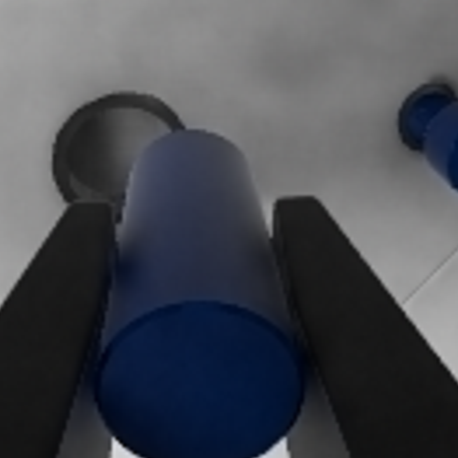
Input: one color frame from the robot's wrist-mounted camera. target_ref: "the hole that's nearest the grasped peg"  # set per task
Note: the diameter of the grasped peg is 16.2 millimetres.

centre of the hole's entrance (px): [123, 162]
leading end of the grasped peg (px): [191, 188]
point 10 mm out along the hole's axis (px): [131, 188]
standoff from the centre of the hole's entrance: 18.6 mm
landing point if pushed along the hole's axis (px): [167, 139]

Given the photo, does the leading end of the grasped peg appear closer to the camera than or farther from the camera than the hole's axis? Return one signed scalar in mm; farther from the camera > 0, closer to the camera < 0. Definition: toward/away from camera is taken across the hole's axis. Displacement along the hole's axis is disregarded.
-0.7

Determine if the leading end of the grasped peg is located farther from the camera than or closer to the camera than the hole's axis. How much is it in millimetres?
0.7 mm closer

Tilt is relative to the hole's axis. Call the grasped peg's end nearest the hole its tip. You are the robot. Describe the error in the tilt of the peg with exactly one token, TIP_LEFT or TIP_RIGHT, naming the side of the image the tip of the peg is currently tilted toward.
TIP_RIGHT

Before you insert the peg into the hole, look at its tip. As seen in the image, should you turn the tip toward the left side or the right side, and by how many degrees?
The left side, 8 degrees

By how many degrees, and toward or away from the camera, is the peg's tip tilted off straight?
7 degrees, away from the camera.

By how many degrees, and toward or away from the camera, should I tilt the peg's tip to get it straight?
7 degrees, toward the camera.

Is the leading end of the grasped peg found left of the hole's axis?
no
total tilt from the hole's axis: 11°
